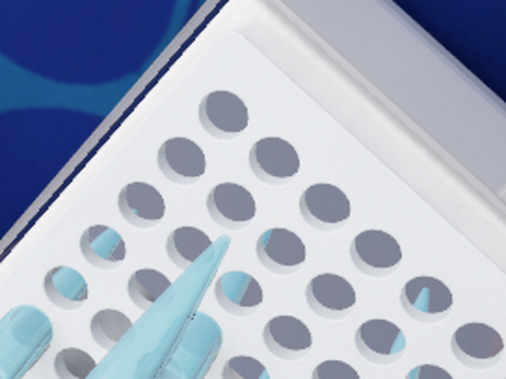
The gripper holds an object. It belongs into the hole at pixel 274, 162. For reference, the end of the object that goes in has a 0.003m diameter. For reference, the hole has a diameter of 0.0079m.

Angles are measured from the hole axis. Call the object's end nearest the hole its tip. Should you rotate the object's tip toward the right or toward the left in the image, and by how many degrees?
Toward the left, 2°
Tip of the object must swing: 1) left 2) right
1
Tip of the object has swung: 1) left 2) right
2
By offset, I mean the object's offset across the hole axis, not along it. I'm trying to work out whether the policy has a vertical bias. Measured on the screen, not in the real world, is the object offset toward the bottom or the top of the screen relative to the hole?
Top
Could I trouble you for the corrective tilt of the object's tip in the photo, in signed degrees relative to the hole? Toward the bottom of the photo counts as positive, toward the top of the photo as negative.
+3°
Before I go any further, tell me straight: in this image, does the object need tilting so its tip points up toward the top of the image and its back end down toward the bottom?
No
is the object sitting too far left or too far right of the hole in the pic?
too far right
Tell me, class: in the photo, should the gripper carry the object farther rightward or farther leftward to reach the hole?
It should carry it farther leftward.
